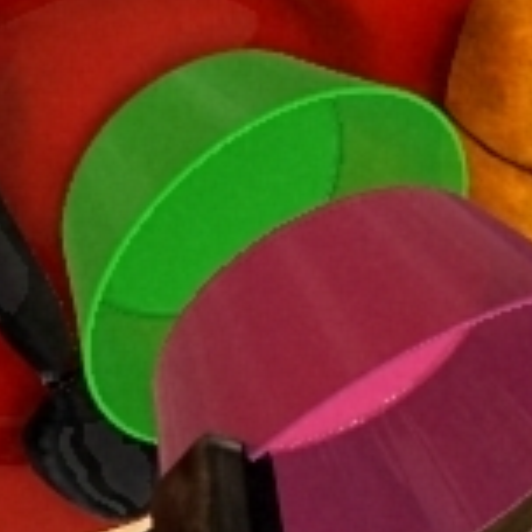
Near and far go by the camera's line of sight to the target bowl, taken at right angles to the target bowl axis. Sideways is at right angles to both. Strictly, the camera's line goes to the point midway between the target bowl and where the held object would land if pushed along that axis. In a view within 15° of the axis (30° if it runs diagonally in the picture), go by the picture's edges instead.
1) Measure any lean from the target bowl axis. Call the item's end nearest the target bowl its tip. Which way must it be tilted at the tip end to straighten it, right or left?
left
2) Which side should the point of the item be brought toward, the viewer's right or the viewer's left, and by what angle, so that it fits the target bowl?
The viewer's left, 9°
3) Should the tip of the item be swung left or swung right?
It should be swung left.
